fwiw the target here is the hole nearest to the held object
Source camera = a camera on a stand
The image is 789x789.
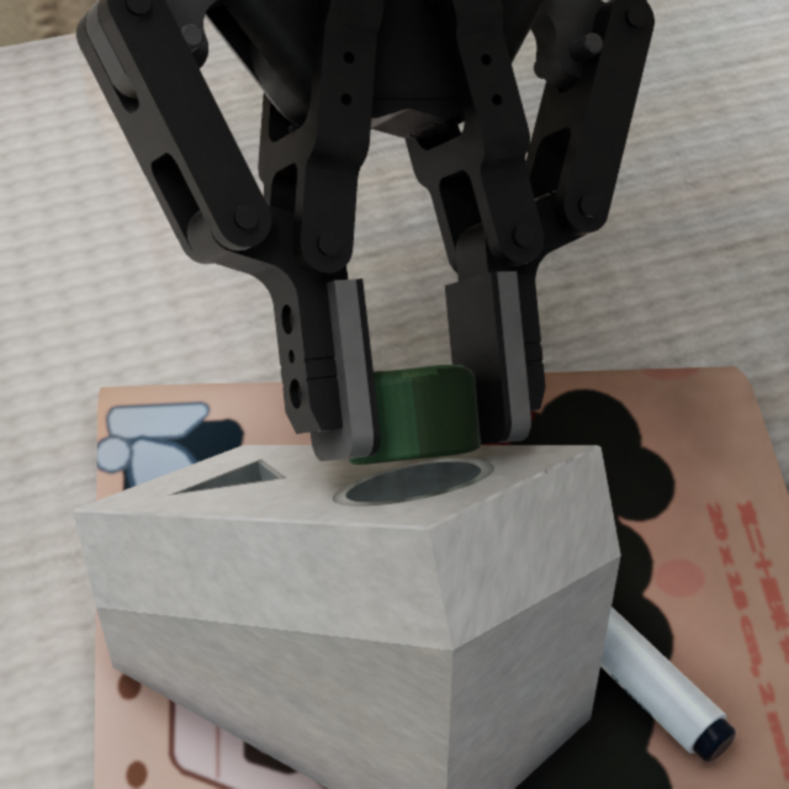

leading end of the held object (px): [416, 458]
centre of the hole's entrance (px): [414, 481]
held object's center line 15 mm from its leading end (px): [409, 391]
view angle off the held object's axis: 89°
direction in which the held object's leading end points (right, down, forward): [0.10, 0.99, -0.02]
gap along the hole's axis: 5.1 mm
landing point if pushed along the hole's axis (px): [420, 480]
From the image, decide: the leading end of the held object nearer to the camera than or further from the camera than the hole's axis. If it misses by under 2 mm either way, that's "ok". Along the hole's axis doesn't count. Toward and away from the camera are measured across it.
ok
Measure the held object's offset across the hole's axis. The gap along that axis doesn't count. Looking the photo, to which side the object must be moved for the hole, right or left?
Left
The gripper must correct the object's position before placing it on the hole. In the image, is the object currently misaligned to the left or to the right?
To the right
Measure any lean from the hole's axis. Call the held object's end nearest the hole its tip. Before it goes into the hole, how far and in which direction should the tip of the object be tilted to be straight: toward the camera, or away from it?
11° away from the camera
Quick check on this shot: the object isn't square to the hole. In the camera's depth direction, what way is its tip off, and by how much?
Toward the camera, 11°
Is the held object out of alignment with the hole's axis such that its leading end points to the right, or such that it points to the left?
left
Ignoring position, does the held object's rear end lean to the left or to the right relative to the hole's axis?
right
